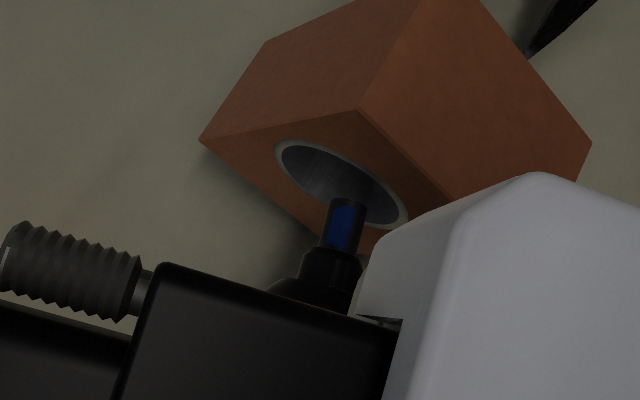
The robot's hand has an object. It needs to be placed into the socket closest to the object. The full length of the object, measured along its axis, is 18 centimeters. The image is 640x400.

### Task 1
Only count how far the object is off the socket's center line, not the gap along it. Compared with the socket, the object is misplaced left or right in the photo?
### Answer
Right

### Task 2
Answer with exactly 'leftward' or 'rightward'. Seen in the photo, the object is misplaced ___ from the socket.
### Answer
rightward

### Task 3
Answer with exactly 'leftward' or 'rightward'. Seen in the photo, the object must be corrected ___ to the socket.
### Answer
leftward

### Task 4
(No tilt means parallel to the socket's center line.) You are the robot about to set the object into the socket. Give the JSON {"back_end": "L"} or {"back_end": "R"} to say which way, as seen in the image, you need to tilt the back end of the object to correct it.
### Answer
{"back_end": "L"}

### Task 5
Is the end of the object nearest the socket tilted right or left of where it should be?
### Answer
left
